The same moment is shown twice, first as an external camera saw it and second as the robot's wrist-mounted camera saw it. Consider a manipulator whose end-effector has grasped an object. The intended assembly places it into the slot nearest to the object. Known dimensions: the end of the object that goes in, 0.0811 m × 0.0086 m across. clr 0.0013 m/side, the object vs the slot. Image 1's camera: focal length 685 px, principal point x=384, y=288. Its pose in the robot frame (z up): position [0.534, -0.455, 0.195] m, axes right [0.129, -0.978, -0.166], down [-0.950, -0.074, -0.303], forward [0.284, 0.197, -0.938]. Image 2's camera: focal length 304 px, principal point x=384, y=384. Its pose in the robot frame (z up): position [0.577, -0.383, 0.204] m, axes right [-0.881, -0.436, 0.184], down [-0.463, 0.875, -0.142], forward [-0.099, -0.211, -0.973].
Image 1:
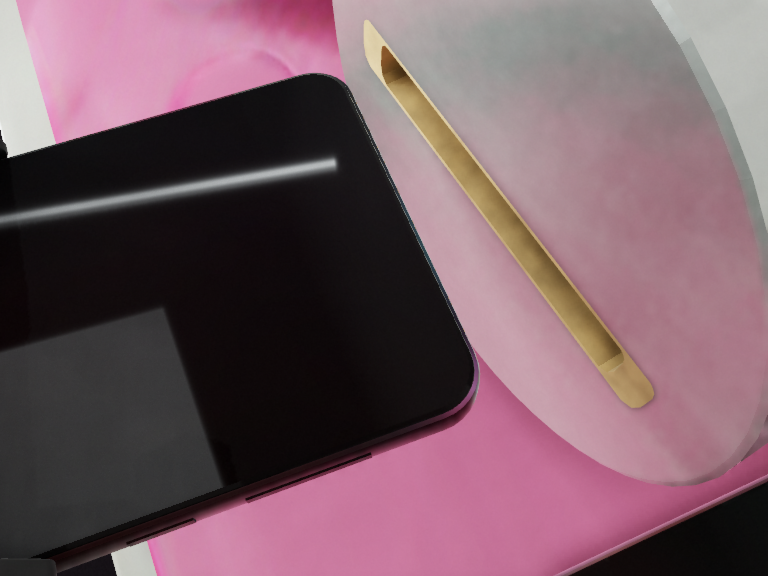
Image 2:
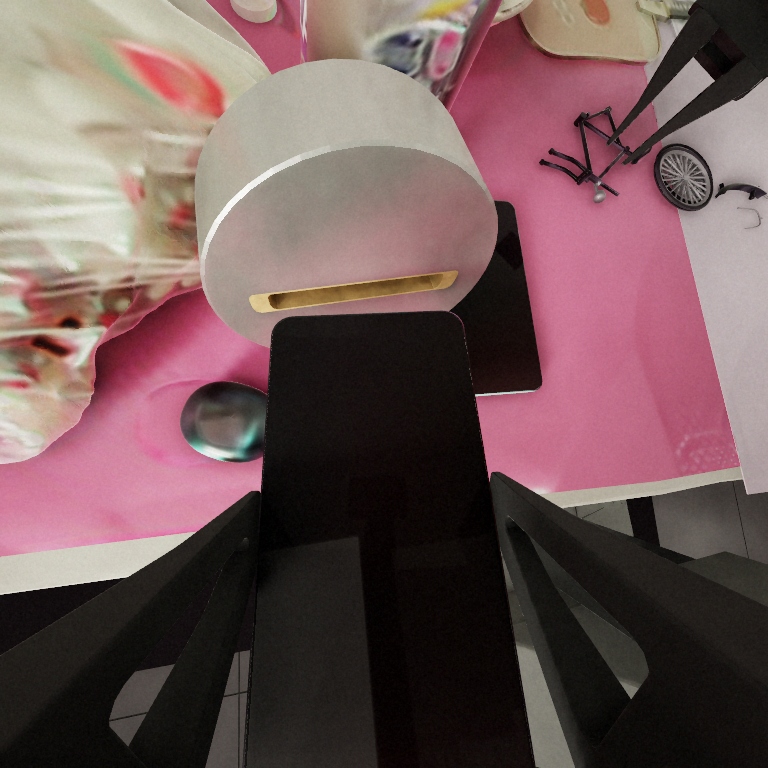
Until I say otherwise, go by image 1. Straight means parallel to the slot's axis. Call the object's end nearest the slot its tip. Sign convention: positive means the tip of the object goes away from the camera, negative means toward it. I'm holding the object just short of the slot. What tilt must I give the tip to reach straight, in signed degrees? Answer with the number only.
6

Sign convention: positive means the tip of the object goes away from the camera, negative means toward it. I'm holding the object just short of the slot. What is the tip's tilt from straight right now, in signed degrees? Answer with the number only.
-6

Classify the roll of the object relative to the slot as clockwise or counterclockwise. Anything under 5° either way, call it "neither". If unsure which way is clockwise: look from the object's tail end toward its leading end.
counterclockwise

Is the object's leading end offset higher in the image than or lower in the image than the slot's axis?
higher

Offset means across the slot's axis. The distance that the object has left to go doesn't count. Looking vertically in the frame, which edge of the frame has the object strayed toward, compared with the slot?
The top edge

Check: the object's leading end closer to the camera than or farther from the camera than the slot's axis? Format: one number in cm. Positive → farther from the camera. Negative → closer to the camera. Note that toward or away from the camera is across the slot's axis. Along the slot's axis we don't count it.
-0.6

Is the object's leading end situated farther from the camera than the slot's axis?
no

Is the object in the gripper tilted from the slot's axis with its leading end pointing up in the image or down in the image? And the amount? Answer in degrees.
9° down

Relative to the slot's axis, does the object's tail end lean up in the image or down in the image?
up
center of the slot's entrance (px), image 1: x=486, y=198
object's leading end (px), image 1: x=408, y=216
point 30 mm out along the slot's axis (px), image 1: x=358, y=264
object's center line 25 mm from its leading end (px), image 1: x=280, y=256
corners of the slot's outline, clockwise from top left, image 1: x=381, y=40, x=627, y=358, x=607, y=377, x=380, y=77
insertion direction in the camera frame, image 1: [0.86, -0.46, 0.23]
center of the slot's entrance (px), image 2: x=360, y=291
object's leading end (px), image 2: x=368, y=316
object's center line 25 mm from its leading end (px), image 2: x=371, y=369
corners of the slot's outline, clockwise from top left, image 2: x=266, y=294, x=444, y=273, x=438, y=288, x=272, y=310
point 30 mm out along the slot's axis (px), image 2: x=375, y=346
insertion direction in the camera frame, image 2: [-0.25, -0.92, 0.31]
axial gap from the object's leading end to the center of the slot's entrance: 1.9 cm
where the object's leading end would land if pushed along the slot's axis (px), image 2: x=359, y=281
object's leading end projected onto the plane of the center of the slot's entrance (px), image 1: x=489, y=174
